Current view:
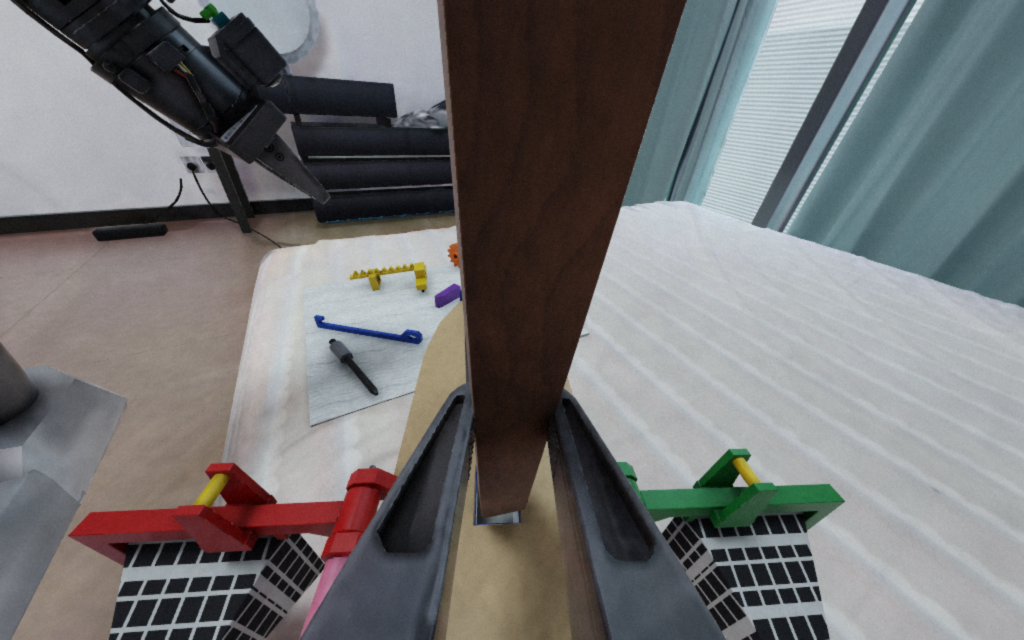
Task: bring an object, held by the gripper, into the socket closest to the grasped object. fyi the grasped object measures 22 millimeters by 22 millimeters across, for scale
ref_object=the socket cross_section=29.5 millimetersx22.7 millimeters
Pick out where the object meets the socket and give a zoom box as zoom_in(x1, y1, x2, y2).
zoom_in(380, 390, 620, 630)
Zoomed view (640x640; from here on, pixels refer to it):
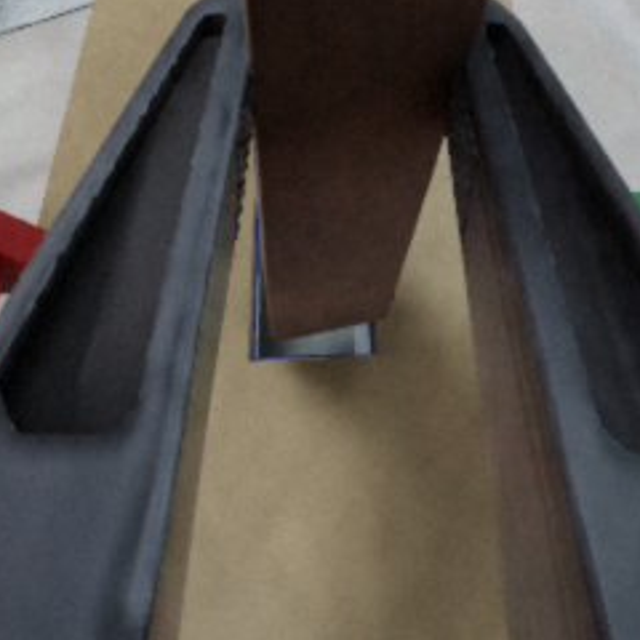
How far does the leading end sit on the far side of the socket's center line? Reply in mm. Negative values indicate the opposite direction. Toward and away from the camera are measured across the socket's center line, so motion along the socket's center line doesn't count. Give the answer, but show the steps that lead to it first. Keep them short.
Leading end at (320, 269), socket at (312, 273)
Gap along the axis ≈ 8.4 mm
Pushed straight in, it lands at (318, 290)
Its miss has a component of 17.1 px toward the camera
Scale that way ≈ 5.05 px/mm
Offset = 17.1 / 5.05 = 3.4 mm
=> -3.4
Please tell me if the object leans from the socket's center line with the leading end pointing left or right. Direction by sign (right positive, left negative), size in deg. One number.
0
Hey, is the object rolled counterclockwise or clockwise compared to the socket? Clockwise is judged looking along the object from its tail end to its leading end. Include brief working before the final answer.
Across its leading end, its midline runs from (265, 280) to (373, 258)
Matched to the socket, that would run from (265, 271) to (374, 267)
So it's rolled about 8° counterclockwise
=> Counterclockwise
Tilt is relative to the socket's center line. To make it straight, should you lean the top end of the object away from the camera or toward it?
away
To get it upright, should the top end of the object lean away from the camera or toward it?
away
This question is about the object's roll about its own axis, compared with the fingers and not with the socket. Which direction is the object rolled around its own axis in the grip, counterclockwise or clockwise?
Counterclockwise
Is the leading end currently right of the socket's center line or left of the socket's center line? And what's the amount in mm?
1.5 mm right
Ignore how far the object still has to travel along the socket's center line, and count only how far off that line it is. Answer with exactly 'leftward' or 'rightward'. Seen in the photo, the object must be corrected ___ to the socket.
leftward
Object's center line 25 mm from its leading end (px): (323, 227)
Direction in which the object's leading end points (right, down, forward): [-0.05, 0.69, 0.72]
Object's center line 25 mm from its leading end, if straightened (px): (325, 199)
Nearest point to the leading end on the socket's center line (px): (313, 251)
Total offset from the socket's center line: 3.7 mm
